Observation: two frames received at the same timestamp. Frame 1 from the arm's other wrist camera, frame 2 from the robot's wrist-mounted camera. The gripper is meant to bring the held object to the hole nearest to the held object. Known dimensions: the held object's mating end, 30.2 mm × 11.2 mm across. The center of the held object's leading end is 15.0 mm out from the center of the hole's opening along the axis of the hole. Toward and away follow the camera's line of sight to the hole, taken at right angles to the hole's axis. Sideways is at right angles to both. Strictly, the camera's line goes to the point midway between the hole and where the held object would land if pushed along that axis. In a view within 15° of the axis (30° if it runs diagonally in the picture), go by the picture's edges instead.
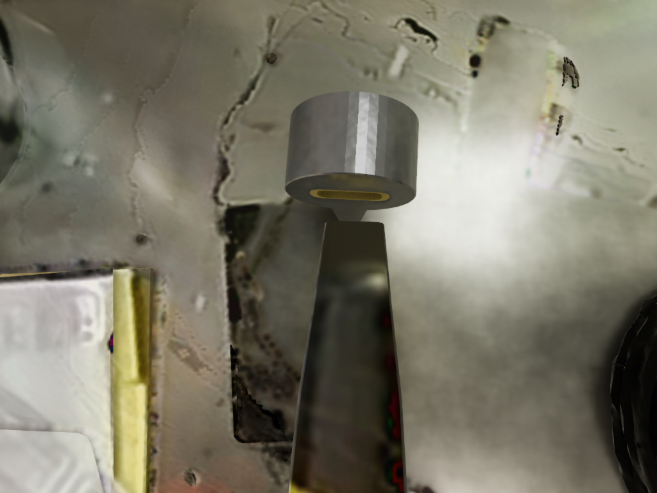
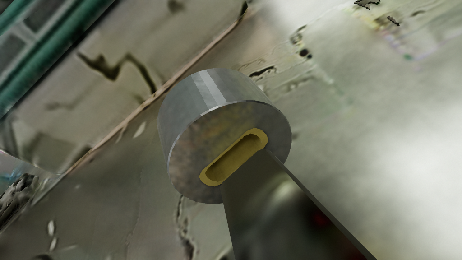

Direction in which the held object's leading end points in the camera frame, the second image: [-0.26, -0.45, 0.85]
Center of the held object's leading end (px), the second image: (247, 172)
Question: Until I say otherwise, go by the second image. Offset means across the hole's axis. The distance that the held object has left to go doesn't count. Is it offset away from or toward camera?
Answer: Toward
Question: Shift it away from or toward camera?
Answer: Away
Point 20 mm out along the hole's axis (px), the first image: (346, 236)
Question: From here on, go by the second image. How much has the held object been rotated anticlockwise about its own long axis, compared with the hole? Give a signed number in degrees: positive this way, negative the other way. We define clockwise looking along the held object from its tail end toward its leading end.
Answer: 0
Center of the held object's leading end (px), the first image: (354, 225)
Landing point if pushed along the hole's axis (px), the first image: (356, 194)
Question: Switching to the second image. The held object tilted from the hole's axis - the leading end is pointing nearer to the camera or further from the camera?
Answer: Further
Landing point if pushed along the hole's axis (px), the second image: (235, 151)
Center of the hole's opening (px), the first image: (349, 195)
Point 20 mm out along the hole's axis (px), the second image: (249, 188)
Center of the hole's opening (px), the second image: (233, 158)
